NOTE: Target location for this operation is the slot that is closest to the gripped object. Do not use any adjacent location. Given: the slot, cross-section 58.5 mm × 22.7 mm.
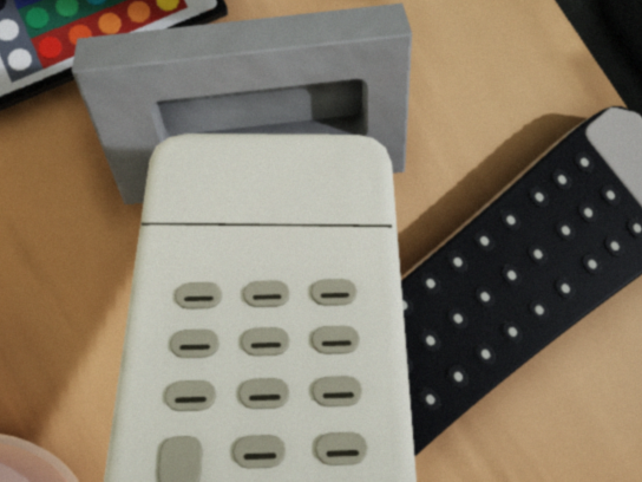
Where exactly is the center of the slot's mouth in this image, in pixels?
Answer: [263, 121]

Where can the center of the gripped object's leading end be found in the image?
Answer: [272, 155]

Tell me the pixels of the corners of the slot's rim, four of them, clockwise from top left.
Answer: [147, 102], [367, 77], [368, 138], [166, 161]

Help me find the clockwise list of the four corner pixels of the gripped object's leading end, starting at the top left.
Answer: [166, 129], [374, 129], [368, 178], [178, 178]

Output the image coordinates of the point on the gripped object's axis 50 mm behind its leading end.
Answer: [267, 345]

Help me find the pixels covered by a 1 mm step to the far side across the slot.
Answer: 2.7

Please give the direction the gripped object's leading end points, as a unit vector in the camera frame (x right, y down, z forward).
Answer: [-0.02, -0.83, 0.56]

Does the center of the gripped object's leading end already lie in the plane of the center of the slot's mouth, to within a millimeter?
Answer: no

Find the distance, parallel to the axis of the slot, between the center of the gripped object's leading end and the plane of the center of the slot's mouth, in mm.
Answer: 21.8 mm

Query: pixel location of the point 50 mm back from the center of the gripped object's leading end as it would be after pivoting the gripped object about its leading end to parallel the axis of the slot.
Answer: [288, 329]

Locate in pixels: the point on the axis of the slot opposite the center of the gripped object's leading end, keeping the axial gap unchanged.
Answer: [268, 179]

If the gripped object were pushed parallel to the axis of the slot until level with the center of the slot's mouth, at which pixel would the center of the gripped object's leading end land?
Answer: [266, 97]

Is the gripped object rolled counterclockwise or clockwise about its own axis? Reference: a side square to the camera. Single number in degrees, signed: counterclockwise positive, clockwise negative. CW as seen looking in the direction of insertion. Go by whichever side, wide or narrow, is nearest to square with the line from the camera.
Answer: 3

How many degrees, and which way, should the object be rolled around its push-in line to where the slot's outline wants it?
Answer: 4° counterclockwise.

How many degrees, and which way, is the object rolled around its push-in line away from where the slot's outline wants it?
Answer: 4° clockwise.

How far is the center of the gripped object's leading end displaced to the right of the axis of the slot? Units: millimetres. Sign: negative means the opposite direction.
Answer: 1.6

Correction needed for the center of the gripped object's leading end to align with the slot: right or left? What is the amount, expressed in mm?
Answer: left, 1.6 mm

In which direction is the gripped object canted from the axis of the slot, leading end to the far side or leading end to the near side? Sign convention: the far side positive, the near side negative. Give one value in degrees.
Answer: -7

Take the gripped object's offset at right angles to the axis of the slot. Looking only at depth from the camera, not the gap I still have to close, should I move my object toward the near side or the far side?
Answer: Toward the far side.

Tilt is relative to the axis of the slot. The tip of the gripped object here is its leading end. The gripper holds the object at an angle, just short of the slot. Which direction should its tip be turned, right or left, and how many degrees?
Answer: Left, 5 degrees

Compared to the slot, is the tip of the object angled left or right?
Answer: Right.
